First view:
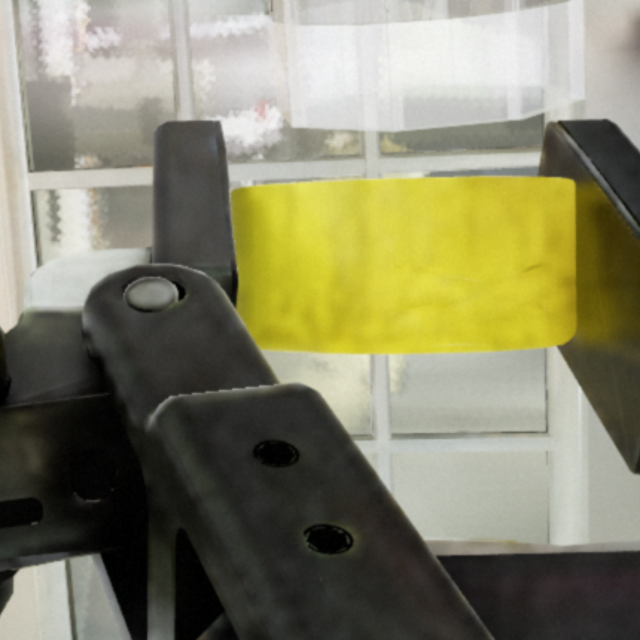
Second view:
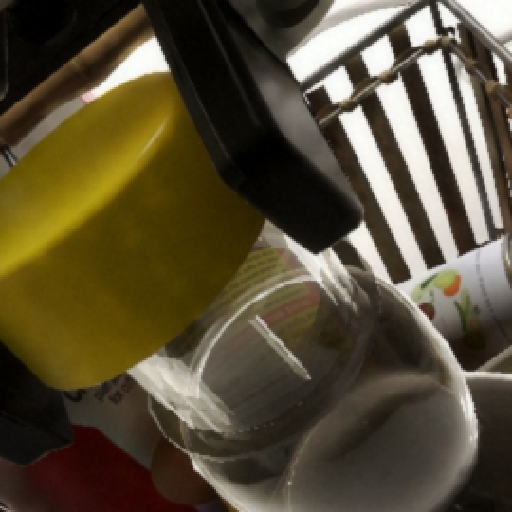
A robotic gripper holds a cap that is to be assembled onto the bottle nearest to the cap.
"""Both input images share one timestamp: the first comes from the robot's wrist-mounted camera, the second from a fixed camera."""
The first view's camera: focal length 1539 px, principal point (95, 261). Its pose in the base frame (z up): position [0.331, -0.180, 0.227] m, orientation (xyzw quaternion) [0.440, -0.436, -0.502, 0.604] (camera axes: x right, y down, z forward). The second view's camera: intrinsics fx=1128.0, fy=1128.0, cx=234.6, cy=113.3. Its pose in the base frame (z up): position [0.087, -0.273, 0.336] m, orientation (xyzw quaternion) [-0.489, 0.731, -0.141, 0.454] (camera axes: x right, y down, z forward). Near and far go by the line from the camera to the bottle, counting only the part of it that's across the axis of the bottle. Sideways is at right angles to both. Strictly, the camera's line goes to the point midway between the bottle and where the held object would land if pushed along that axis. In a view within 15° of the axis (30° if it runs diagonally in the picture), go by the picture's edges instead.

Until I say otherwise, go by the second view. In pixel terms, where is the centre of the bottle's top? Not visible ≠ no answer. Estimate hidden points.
(194, 268)
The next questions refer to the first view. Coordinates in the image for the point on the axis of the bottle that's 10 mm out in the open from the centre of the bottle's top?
(429, 208)
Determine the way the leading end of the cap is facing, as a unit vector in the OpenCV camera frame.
[-0.02, -1.00, -0.01]
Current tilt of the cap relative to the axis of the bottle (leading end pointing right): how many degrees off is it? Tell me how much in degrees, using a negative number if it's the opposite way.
0.9
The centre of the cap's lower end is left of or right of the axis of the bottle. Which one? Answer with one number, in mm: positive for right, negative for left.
-2.9
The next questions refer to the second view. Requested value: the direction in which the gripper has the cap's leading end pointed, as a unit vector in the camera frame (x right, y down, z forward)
[0.61, 0.72, 0.33]
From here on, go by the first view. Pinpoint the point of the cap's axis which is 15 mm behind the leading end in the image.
(402, 332)
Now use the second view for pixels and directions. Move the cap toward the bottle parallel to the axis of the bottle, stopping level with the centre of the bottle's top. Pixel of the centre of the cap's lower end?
(194, 314)
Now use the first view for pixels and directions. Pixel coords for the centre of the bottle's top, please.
(425, 106)
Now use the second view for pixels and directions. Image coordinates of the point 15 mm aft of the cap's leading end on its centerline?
(65, 178)
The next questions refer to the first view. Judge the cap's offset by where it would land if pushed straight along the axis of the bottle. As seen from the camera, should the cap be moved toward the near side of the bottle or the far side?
near
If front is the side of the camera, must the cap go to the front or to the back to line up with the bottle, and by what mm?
To the front, 6.8 mm.
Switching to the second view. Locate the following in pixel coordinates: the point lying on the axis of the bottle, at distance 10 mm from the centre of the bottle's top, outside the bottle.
(148, 219)
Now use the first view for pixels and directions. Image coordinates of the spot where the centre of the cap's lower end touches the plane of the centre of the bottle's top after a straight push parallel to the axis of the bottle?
(395, 98)
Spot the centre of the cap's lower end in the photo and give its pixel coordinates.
(399, 185)
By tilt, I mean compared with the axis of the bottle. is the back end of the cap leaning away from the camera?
no
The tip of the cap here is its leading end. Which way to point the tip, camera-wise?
Toward the camera.
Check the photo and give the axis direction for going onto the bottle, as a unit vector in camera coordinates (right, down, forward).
[-0.08, -0.97, -0.23]
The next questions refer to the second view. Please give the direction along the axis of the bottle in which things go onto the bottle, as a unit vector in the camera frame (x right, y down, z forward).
[0.53, 0.65, 0.55]
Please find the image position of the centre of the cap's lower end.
(152, 270)
